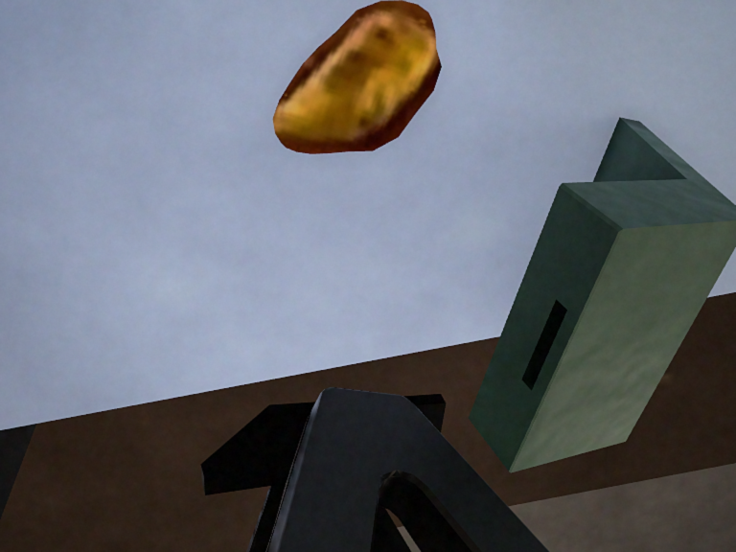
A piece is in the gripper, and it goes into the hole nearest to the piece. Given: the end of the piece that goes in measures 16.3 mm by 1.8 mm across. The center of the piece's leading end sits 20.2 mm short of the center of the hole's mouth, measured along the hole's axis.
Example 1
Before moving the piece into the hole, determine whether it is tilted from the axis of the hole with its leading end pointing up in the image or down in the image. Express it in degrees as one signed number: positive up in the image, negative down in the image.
-1.0
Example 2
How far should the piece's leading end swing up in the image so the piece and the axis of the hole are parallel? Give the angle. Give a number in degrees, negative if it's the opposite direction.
1.0
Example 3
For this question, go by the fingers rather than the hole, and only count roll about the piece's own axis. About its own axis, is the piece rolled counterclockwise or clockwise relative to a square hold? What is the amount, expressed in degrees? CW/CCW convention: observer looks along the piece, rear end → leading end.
0.5° counterclockwise
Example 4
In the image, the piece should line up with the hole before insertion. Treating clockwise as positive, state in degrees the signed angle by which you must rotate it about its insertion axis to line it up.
-7.8°
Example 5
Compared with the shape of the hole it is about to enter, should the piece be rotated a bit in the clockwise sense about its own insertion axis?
No
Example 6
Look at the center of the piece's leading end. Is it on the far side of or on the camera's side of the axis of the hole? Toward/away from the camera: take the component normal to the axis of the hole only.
Far side
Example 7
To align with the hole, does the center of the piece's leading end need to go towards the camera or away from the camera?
Towards
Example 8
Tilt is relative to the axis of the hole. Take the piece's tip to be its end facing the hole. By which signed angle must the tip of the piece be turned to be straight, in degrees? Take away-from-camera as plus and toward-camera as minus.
+2.1°
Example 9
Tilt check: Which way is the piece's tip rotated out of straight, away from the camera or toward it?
The tip is rotated 2.1° toward the camera.
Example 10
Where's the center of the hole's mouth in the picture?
[543, 346]
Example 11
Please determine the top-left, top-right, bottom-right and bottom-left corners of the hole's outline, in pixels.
[556, 299], [567, 309], [531, 390], [521, 379]
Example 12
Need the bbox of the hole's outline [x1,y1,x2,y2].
[521, 299, 567, 390]
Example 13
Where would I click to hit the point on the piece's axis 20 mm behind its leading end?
[324, 444]
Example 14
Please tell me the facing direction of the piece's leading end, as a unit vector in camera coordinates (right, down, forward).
[0.89, -0.08, 0.44]
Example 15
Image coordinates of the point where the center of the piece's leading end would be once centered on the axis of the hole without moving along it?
[443, 363]
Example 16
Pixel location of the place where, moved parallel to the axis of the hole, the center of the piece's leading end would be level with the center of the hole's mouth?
[541, 400]
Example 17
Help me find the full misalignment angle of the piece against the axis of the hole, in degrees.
2.3
